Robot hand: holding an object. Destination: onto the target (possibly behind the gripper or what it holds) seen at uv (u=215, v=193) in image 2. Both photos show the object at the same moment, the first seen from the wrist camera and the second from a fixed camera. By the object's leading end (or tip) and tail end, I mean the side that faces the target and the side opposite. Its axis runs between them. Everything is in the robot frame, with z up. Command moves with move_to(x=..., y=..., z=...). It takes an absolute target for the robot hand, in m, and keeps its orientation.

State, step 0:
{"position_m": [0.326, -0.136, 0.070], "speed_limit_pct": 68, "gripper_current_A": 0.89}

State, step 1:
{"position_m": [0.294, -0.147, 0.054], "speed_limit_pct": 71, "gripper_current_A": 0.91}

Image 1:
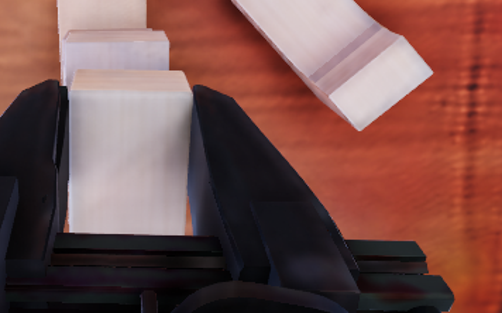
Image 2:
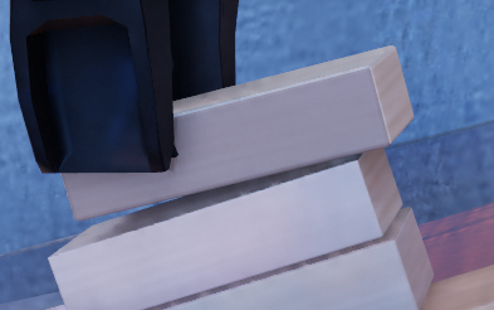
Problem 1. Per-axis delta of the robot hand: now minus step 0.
[-0.032, -0.011, -0.016]
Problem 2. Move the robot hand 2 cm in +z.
move_to(x=0.294, y=-0.147, z=0.074)
